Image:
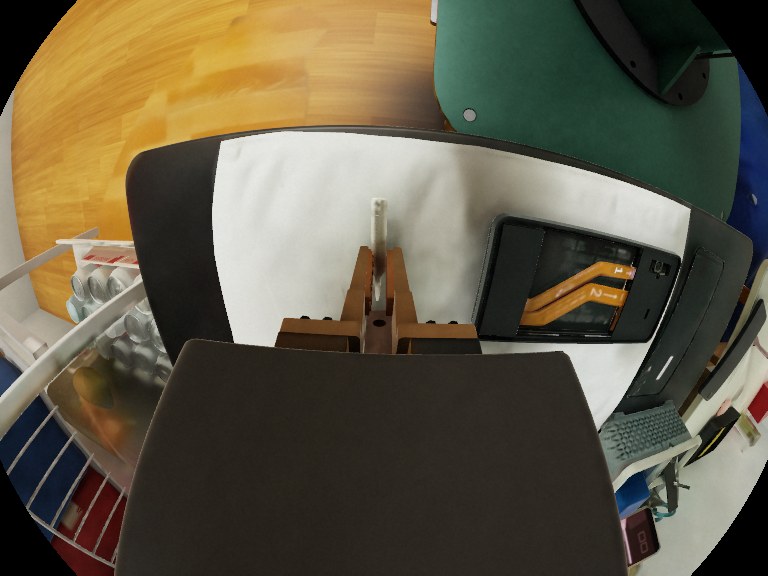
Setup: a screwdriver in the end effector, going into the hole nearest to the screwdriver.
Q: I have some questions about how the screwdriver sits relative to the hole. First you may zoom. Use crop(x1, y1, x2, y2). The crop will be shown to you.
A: crop(310, 220, 430, 340)
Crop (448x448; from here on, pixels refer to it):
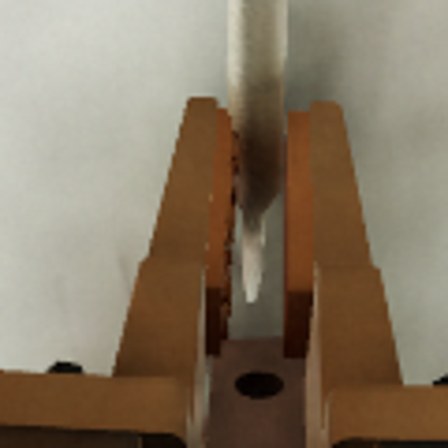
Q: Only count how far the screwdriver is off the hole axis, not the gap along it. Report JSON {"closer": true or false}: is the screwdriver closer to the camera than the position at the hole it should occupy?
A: {"closer": false}
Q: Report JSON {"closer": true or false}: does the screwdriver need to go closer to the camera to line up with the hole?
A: {"closer": true}
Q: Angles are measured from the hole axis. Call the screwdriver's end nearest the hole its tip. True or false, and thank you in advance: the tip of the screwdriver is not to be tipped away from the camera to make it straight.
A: False
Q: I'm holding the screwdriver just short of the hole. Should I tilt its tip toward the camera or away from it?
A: Away from the camera.
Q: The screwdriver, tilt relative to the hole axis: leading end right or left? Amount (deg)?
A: Left, 10.0°
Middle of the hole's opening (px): (258, 384)
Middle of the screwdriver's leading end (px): (251, 300)
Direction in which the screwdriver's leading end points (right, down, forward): [-0.03, 0.84, 0.54]
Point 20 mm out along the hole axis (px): (242, 305)
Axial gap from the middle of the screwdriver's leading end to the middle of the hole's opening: 9 mm
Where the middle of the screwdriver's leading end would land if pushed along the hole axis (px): (258, 335)
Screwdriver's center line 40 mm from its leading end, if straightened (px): (212, 101)
